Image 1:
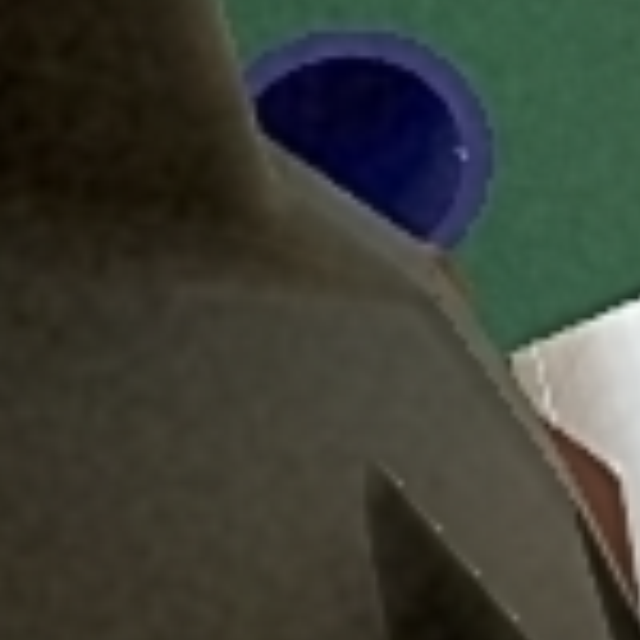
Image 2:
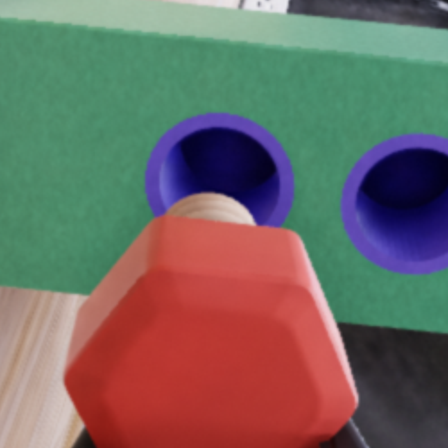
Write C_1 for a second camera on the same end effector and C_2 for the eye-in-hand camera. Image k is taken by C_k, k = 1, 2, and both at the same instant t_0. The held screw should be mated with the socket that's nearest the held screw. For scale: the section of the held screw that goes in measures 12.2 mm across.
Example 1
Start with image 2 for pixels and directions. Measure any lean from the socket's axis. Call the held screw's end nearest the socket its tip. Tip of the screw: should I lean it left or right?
Right.
